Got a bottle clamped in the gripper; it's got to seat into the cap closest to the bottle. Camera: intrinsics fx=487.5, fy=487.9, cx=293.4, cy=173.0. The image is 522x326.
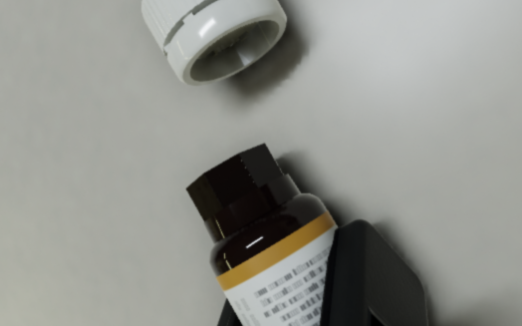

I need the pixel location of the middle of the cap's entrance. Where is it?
(235, 52)
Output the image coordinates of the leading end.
(228, 166)
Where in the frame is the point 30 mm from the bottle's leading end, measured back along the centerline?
(308, 305)
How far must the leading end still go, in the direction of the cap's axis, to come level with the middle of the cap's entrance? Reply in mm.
16.7 mm
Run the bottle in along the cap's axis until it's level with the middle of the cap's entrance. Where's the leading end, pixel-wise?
(185, 92)
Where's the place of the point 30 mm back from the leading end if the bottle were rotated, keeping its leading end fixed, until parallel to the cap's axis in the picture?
(308, 306)
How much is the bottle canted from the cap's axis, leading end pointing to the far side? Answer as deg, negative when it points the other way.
-1
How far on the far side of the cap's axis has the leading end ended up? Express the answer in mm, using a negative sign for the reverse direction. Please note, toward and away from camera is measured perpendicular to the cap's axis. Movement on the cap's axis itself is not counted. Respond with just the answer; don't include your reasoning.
+5.3
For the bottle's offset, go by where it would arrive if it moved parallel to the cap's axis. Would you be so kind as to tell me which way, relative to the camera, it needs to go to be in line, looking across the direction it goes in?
Toward the camera
